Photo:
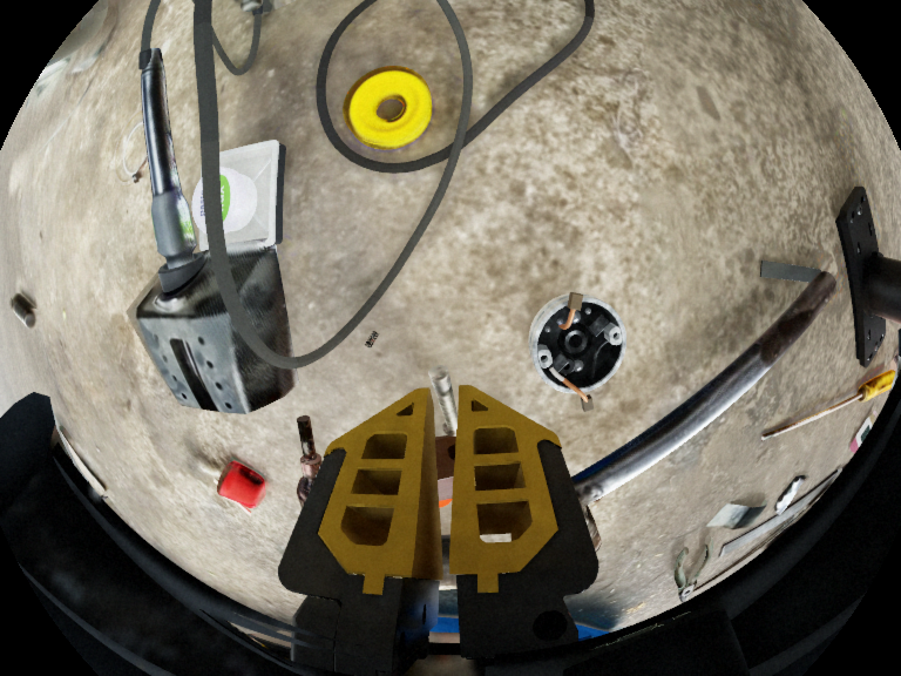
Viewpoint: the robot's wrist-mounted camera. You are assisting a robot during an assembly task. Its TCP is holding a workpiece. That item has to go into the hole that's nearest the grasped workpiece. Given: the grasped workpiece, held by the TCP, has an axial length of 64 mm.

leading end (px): [454, 428]
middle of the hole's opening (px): [459, 451]
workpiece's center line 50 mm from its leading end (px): [443, 390]
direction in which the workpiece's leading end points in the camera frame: [0.07, 0.48, 0.88]
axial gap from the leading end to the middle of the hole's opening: 29.6 mm
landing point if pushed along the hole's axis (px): [460, 455]

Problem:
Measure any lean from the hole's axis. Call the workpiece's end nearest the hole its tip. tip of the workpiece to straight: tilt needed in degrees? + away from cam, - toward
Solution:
-15.1°

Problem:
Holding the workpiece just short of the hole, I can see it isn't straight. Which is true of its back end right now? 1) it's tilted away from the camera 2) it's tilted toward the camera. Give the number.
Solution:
2

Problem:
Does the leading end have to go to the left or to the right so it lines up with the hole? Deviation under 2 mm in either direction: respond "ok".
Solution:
ok

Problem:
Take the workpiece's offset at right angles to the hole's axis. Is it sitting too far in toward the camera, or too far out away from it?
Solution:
Too far in toward the camera
